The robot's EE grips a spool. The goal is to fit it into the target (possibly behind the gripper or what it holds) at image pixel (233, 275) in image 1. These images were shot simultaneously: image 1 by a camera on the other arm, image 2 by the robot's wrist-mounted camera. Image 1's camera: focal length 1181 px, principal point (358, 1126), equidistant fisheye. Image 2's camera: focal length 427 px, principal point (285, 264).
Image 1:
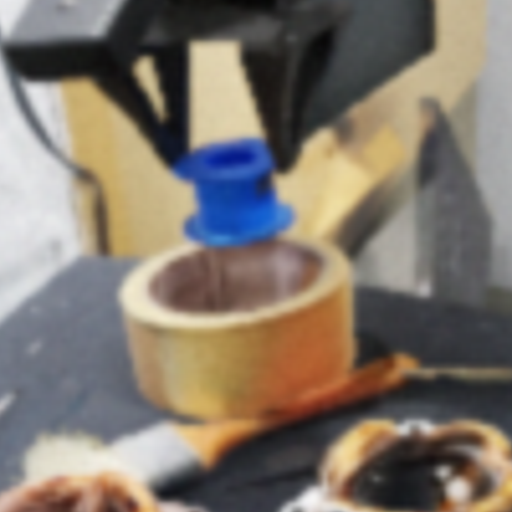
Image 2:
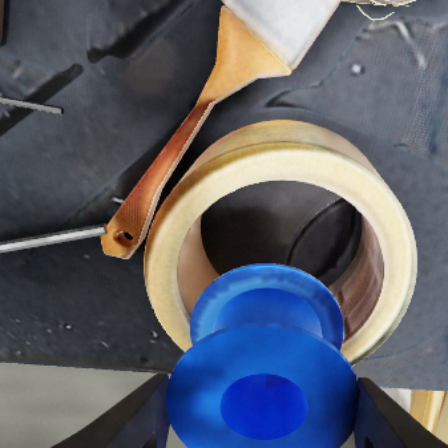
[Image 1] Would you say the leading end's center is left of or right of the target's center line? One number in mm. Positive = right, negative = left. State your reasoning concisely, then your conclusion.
Leading end at (239, 223), target at (233, 275)
Gap along the axis ≈ 27.4 mm
Pushed straight in, it lands at (245, 273)
Its miss has a component of 12.0 px right
Scale that way ≈ 2.21 px/mm
Offset = 12.0 / 2.21 = 5.4 mm
Final answer: 5.4
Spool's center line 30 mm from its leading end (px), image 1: (231, 166)
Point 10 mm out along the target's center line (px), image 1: (231, 257)
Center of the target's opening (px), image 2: (281, 282)
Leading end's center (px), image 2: (267, 331)
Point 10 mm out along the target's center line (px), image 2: (281, 295)
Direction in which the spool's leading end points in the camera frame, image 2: [-0.02, -0.44, 0.90]
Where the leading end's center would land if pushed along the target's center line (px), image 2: (269, 289)
